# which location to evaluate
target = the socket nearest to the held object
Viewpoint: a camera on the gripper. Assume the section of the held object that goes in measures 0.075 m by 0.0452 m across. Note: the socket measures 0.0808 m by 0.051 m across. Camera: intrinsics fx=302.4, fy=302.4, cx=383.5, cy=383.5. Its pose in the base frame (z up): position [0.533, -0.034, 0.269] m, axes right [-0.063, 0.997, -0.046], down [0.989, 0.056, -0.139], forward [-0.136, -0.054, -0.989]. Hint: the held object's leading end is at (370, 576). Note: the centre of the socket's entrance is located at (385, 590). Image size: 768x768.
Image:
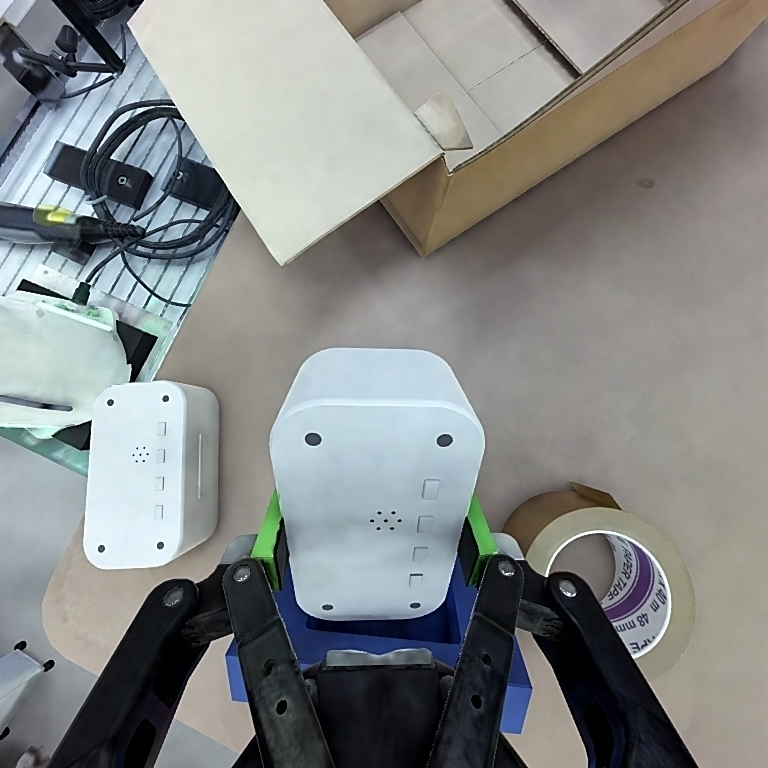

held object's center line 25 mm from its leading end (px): (372, 551)
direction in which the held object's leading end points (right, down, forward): [-0.04, 0.88, 0.48]
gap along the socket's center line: 7 mm
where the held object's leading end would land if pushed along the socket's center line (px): (370, 586)
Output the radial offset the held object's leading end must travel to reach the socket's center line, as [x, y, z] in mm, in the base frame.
[0.6, 8.9, 1.4]
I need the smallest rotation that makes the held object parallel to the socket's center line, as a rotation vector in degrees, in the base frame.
[0, -12, 1]
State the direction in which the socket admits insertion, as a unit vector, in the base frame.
[0.91, 0.00, -0.41]
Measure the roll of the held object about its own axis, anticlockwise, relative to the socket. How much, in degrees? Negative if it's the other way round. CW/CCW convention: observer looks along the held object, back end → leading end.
7
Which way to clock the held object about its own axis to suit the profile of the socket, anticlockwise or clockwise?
clockwise
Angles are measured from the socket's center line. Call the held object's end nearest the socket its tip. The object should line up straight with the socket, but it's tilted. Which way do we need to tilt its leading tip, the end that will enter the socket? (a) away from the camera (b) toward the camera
b
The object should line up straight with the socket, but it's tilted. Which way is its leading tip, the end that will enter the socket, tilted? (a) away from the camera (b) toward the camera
a
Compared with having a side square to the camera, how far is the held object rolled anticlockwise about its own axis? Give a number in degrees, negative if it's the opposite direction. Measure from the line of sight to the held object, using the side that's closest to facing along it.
3
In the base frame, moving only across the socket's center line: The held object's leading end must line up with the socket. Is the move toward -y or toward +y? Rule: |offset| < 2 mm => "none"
+y
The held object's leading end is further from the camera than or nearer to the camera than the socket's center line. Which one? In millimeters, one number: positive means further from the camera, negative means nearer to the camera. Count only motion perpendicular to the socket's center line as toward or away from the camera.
2
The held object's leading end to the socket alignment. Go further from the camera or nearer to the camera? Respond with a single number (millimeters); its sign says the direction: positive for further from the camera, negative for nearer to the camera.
-2
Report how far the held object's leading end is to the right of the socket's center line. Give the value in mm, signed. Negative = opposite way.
-9
